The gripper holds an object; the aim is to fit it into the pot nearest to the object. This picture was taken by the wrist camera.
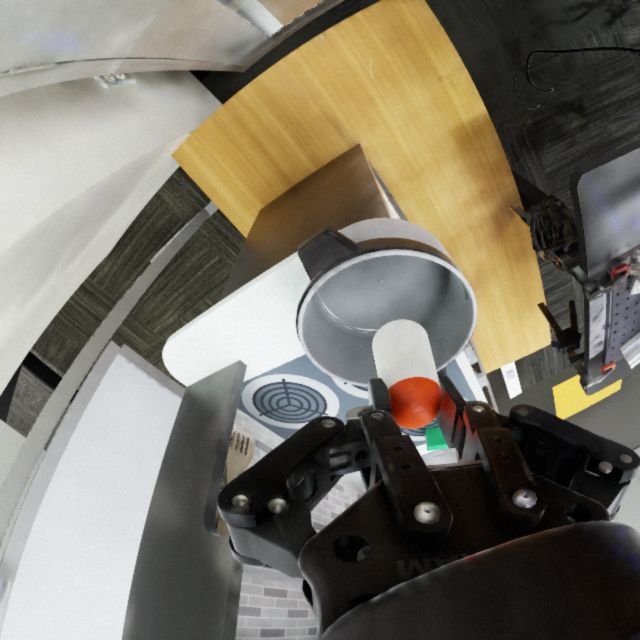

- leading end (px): [399, 340]
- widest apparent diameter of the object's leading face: 54 px
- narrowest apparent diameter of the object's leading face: 43 px
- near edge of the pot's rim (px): [374, 257]
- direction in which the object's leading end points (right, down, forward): [0.05, -0.55, 0.83]
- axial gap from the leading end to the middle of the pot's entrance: 23.6 mm
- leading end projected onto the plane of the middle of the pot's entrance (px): [394, 314]
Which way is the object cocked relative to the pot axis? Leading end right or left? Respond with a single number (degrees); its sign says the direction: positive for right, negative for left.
-1
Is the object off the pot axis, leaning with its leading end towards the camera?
no
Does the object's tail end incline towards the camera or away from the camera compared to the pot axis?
towards
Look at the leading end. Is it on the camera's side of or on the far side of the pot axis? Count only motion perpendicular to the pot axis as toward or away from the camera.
camera's side
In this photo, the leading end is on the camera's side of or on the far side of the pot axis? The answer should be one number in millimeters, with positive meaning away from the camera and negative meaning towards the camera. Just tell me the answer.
-14.5
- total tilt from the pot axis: 8°
